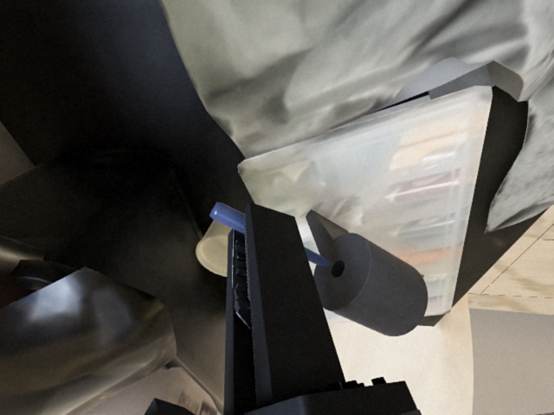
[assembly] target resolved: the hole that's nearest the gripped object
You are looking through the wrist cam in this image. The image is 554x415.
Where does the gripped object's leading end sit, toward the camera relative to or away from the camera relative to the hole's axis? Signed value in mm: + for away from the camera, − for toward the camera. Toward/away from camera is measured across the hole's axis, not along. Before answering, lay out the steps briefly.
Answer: Leading end at (329, 265), hole at (337, 268)
Gap along the axis ≈ 5.7 mm
Pushed straight in, it lands at (336, 268)
Its miss has a component of 1.5 px away from the camera
Scale that way ≈ 1.03 px/mm
Offset = 1.5 / 1.03 = 1.5 mm
Final answer: 1.5

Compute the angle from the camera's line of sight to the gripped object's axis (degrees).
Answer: 56°

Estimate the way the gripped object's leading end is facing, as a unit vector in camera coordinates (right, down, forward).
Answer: [0.85, 0.45, 0.27]

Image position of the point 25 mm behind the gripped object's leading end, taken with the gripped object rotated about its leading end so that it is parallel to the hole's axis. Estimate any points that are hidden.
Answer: (296, 248)
